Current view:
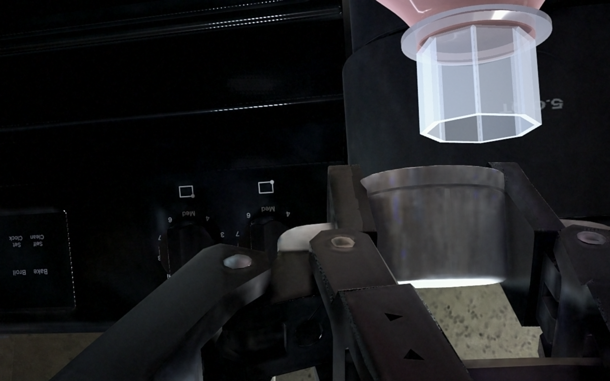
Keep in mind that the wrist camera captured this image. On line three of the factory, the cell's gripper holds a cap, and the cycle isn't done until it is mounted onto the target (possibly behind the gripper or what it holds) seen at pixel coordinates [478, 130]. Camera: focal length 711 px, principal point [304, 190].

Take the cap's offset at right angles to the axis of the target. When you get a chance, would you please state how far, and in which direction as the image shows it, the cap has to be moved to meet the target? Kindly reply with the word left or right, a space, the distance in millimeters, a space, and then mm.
right 11.5 mm
